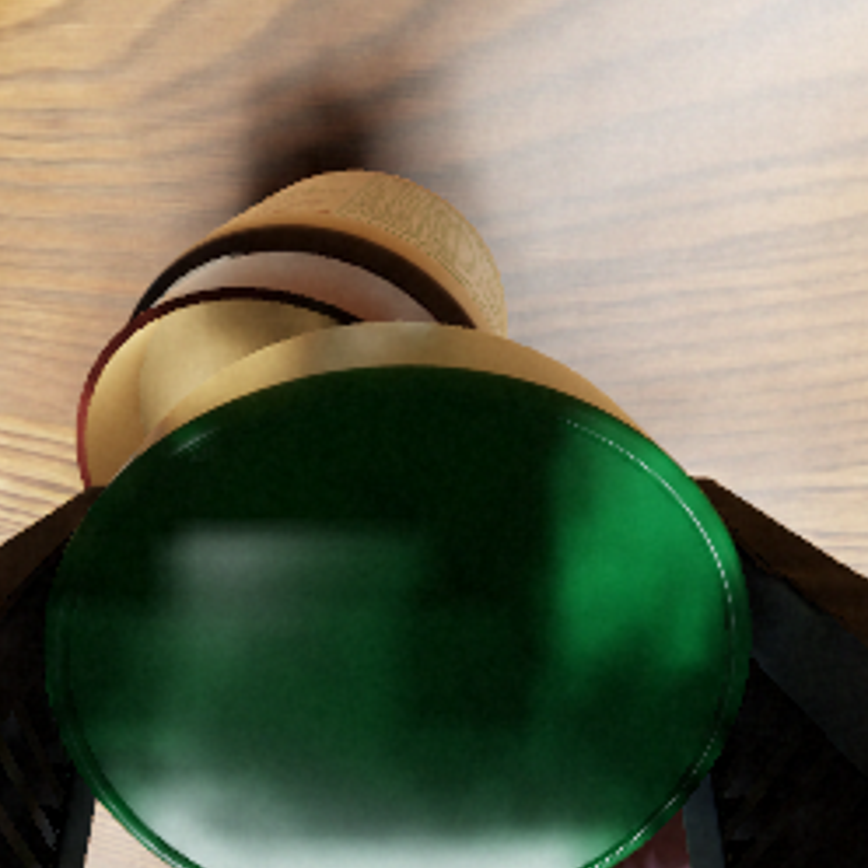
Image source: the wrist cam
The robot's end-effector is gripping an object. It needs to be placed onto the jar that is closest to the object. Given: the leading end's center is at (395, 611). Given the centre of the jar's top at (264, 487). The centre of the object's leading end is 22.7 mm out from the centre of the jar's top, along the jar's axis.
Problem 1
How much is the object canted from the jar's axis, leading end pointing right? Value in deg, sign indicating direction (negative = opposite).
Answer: -5
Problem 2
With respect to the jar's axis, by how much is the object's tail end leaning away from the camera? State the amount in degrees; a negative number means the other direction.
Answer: -13
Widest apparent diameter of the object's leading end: 585 px
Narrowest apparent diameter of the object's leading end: 496 px
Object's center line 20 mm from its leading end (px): (402, 713)
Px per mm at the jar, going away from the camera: 5.8
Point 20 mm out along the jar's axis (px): (218, 568)
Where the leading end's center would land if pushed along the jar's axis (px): (417, 508)
